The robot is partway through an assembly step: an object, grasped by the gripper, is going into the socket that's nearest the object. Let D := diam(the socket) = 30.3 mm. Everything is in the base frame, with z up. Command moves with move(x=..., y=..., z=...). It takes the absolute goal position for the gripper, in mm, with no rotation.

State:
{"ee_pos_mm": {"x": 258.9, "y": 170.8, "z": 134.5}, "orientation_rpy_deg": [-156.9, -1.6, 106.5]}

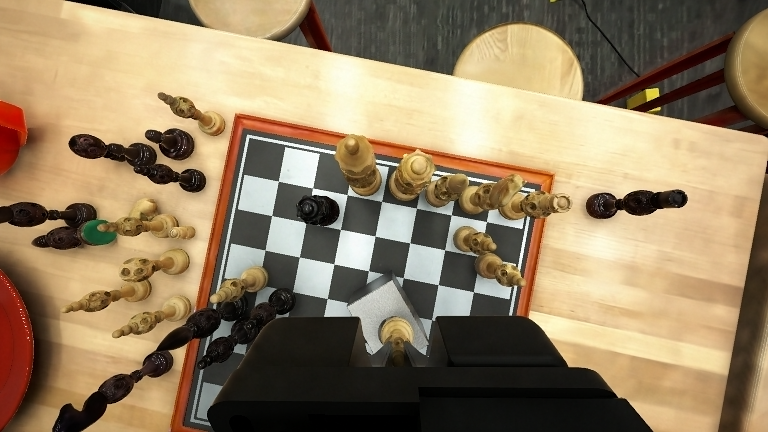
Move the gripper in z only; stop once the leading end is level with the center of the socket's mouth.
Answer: move(x=258.9, y=170.8, z=122.6)
